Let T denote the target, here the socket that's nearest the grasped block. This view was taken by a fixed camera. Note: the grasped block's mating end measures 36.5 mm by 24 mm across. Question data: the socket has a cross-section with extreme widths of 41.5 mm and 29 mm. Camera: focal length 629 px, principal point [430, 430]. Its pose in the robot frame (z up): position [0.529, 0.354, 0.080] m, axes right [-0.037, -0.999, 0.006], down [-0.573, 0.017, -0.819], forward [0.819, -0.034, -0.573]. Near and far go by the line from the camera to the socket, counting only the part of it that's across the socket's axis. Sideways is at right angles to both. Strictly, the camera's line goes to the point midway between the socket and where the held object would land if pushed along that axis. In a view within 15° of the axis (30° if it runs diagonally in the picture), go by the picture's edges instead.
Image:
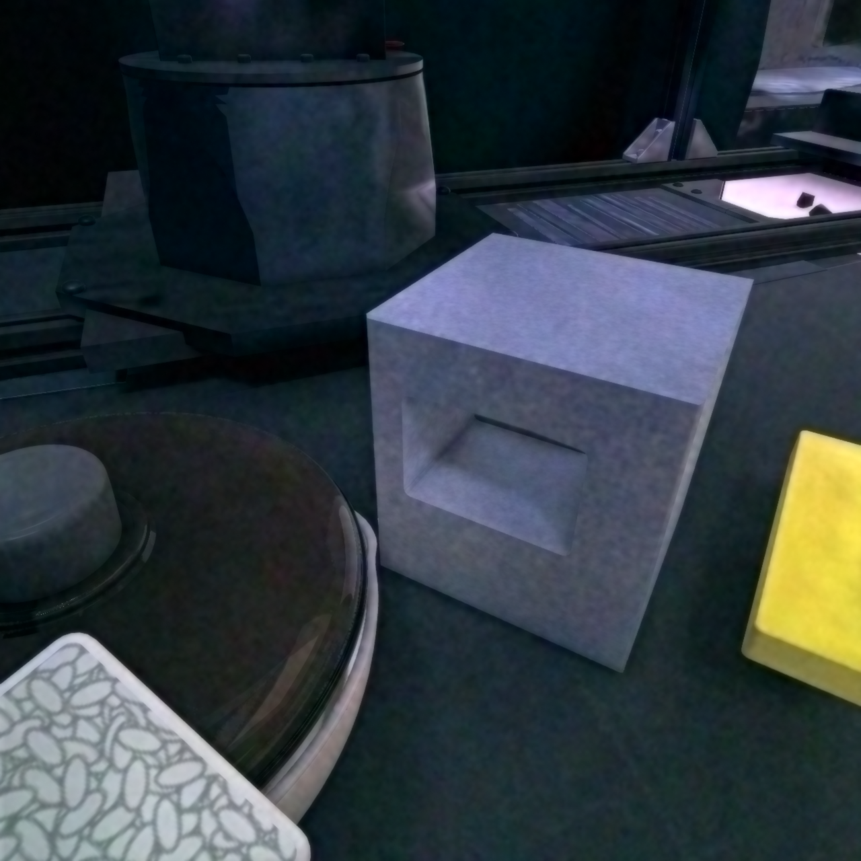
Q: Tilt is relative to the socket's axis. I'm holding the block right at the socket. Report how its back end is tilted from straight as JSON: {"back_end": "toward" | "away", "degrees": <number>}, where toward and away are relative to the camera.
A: {"back_end": "away", "degrees": 3}

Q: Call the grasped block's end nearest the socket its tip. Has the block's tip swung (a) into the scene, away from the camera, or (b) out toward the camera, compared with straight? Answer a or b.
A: b

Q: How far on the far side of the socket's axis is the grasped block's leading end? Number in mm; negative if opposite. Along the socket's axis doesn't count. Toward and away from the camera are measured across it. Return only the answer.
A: -7.8

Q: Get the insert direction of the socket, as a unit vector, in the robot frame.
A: [0.85, -0.53, 0.00]
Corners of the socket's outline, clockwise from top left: [401, 390], [590, 449], [569, 558], [403, 494]

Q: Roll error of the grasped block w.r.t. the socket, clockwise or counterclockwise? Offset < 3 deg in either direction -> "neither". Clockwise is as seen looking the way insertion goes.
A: Clockwise

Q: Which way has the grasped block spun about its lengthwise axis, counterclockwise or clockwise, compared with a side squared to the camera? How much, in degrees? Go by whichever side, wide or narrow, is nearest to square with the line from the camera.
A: Counterclockwise, 10 deg

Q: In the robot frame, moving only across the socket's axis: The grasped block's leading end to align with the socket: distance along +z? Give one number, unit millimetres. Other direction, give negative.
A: -10.1
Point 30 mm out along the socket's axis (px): [412, 565]

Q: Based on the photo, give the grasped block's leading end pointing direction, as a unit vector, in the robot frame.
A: [0.83, -0.56, 0.04]
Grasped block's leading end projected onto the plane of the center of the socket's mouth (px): [477, 432]
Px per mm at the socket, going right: 4.7
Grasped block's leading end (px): [193, 752]
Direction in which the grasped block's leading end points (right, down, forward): [0.52, -0.52, 0.67]

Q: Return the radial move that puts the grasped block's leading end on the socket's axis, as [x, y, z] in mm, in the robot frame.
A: [-1.3, -2.0, -10.1]
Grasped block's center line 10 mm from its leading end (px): [121, 832]

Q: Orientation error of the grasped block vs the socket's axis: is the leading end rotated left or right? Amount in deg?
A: 0 deg
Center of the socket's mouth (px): [485, 474]
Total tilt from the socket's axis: 3 deg
